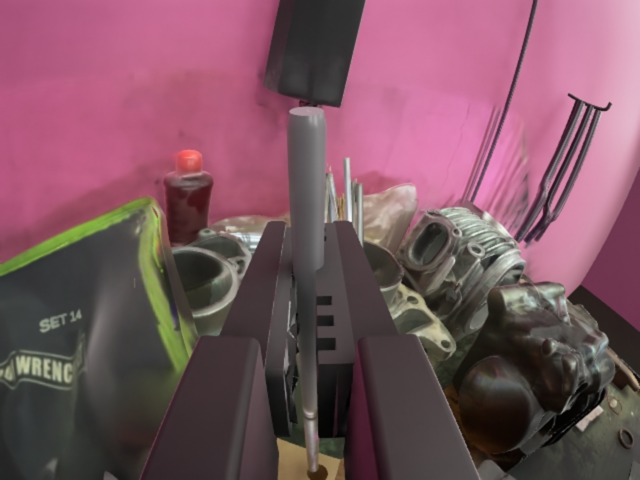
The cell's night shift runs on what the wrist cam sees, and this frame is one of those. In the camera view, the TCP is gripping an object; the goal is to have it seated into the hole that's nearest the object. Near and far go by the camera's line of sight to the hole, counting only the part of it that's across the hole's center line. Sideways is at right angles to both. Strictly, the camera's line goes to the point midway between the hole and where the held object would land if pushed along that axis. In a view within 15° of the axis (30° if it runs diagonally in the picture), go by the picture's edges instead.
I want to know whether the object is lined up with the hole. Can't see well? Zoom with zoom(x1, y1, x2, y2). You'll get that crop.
zoom(270, 380, 370, 480)
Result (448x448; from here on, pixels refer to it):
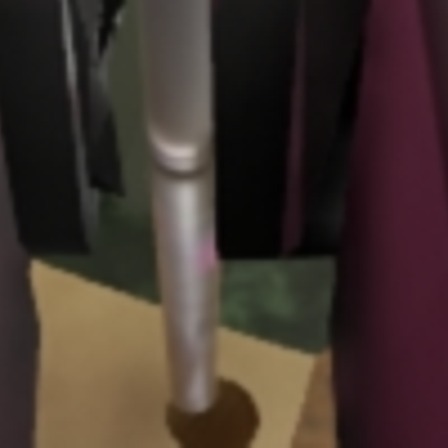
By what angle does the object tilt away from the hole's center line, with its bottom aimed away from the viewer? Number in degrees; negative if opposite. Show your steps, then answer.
Bottom at x=193, y=394
50 mm back along its center line: x=189, y=271
If it were straight, that would be at x=305, y=204
The difference has a component of 106.6 px toward the viewer
At about 10.12 px/mm, that's 106.6 / 10.12 = 10.5 mm
Its tail end leans asin(10.5 / 50) = 12° that way, so its bottom points away from the viewer
=> +12
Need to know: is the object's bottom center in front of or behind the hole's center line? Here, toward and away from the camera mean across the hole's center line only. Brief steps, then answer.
Bottom at x=193, y=394, hole at x=212, y=417
Gap along the axis ≈ 7.9 mm
Pushed straight in, it lands at x=180, y=415
Its miss has a component of 14.7 px toward the viewer
Scale that way ≈ 7.6 px/mm
Offset = 14.7 / 7.6 = 1.9 mm
=> in front
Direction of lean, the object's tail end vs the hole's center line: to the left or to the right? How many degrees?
left, 6 deg
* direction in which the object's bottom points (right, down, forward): [-0.01, 0.79, 0.62]
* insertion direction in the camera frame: [-0.21, 0.84, 0.50]
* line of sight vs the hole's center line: 22 deg
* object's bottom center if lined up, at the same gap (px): x=227, y=395
